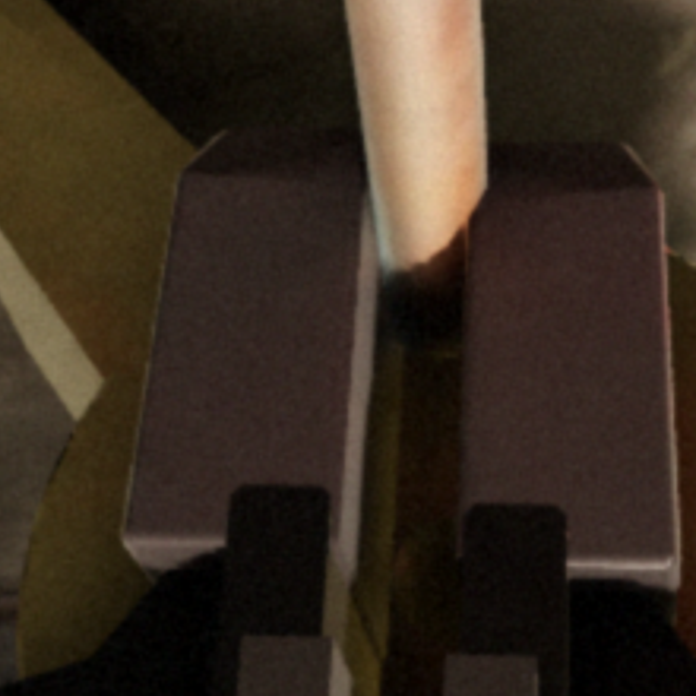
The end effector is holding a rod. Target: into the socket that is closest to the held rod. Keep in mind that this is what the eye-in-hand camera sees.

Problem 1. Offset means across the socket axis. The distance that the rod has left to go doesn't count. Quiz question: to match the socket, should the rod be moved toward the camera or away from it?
Toward it
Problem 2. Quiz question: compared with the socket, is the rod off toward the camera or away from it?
Away from it
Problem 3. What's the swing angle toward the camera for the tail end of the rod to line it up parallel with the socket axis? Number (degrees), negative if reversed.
1
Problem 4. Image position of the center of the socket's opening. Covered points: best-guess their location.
(456, 580)
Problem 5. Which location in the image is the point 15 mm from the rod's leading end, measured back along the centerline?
(422, 169)
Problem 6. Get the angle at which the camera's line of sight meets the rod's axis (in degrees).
28°
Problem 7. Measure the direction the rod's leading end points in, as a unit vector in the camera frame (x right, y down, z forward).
[0.06, 0.55, 0.83]
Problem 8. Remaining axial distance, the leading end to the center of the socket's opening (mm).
13.6 mm
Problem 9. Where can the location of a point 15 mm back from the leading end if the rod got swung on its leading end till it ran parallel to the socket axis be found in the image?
(422, 174)
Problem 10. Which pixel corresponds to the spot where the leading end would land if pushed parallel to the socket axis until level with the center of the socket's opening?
(452, 444)
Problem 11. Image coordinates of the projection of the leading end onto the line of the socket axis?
(444, 481)
